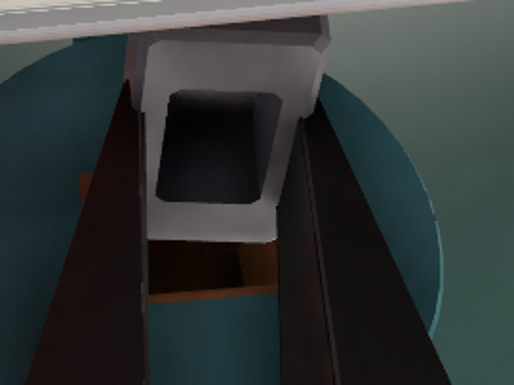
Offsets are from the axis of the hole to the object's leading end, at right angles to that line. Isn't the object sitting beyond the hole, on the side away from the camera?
No
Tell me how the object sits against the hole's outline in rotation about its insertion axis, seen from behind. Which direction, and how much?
Clockwise, 7 degrees
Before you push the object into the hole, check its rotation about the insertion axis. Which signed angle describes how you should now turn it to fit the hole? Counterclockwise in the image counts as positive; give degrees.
+7°
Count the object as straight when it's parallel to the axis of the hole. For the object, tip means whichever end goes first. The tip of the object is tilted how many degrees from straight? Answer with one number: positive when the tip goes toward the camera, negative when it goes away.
+4°
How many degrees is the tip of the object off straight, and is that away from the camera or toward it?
4°, toward the camera
